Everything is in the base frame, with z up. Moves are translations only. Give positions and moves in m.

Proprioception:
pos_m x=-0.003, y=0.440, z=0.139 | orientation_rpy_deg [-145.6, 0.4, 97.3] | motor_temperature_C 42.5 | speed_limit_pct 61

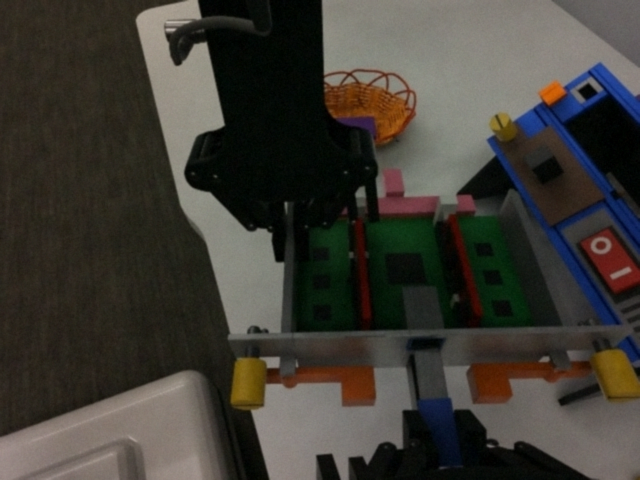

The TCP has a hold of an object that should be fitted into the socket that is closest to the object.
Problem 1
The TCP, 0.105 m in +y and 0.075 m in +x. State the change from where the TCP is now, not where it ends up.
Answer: x=0.075, y=0.105, z=0.000
